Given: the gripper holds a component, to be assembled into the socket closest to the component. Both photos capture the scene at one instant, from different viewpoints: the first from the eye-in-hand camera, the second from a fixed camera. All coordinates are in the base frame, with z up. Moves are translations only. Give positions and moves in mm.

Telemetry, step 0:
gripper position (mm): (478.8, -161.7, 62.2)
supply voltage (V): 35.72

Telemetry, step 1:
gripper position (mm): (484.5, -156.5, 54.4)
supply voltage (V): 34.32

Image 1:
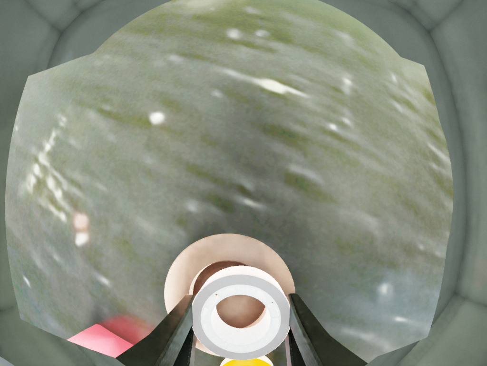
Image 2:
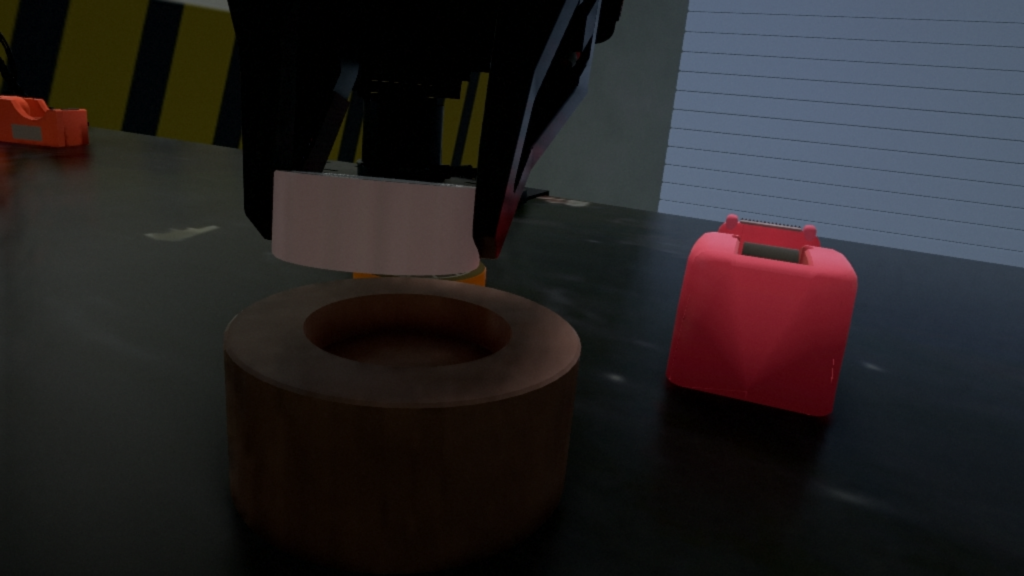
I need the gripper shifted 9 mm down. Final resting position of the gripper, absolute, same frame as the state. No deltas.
(484.5, -156.5, 45.4)
